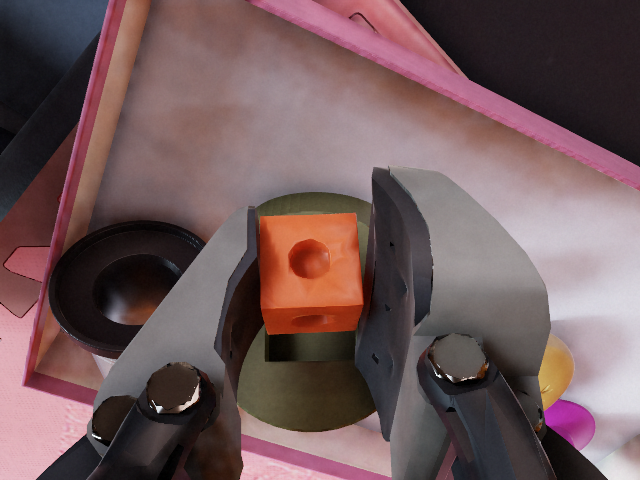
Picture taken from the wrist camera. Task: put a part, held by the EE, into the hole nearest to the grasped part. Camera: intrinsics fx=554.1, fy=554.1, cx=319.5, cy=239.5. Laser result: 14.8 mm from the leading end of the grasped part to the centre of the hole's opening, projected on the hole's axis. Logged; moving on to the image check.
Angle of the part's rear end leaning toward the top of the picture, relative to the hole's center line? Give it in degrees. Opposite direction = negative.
+5

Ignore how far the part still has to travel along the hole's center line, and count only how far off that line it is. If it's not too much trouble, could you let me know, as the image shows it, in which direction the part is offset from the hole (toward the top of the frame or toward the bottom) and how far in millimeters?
Toward the top of the frame, 2.4 mm

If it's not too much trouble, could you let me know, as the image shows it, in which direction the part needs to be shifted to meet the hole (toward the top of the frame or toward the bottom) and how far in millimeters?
Toward the bottom of the frame, 2.4 mm

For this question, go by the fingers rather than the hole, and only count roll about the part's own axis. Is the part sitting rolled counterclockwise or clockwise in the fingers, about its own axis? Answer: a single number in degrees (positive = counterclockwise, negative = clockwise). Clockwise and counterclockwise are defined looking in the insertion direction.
+1

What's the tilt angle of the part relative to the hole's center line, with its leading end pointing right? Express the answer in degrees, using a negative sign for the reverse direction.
-1

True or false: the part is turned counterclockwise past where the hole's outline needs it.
True

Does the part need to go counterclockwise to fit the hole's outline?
No
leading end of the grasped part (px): (309,290)
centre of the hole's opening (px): (311,313)
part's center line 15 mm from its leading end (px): (310,267)
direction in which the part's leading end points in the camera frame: [-0.02, 0.40, 0.92]
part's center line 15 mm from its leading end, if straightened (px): (308,273)
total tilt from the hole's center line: 5°
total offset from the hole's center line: 2.4 mm
